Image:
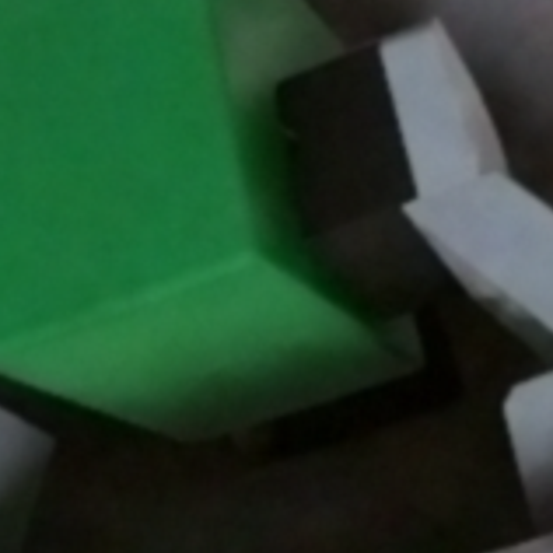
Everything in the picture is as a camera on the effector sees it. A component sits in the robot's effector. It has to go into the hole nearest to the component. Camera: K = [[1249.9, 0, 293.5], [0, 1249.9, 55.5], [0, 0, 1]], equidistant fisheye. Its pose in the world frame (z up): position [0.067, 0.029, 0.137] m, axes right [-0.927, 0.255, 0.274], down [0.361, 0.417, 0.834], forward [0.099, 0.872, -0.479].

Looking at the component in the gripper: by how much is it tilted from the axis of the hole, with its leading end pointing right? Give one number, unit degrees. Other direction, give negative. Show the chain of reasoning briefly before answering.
Leading end at [270, 238]
30 mm back along its center line: [116, 127]
If it were straight, that would be at [170, 133]
The difference has a component of 56.9 px left
At about 11.31 px/mm, that's 56.9 / 11.31 = 5.0 mm
Its tail end leans asin(5.0 / 30) = 10° that way, so its leading end points right
So: +10

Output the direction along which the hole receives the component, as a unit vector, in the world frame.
[0.00, 1.00, 0.00]

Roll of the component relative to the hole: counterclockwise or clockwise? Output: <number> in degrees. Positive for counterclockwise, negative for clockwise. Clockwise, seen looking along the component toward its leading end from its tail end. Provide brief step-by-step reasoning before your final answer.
Across its leading end, its midline runs from [162, 279] to [384, 194]
Matched to the hole, that would run from [163, 285] to [382, 188]
So it's rolled about 3° clockwise
So: -3

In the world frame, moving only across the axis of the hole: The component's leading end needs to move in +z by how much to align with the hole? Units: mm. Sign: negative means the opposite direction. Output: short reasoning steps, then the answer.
Move right ≈ -0.7 mm, along [-0.96, 0.00, 0.28]
Move down in the image ≈ -0.1 mm, along [0.28, 0.00, 0.96]
z: -0.7 × 0.28 + -0.1 × 0.96 = -0.3 mm
So: -0.3

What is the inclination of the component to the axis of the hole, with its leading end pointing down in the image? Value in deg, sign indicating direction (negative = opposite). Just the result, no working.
+2

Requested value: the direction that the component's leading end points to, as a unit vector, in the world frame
[-0.15, 0.99, 0.08]

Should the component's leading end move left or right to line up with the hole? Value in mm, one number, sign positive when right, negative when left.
-0.7

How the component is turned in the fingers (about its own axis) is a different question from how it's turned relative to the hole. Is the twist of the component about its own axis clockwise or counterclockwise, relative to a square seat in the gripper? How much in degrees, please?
Clockwise, 1°

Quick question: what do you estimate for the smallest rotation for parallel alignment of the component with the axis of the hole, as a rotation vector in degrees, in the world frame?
[-5, 0, -9]
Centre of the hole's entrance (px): [305, 280]
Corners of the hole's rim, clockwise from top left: [160, 175], [363, 97], [468, 396], [242, 473]
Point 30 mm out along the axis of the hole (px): [226, 199]
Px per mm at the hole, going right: 8.4
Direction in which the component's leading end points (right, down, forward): [0.41, 0.43, 0.80]
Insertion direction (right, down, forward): [0.26, 0.42, 0.87]
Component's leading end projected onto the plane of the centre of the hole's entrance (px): [311, 281]
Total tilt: 10°
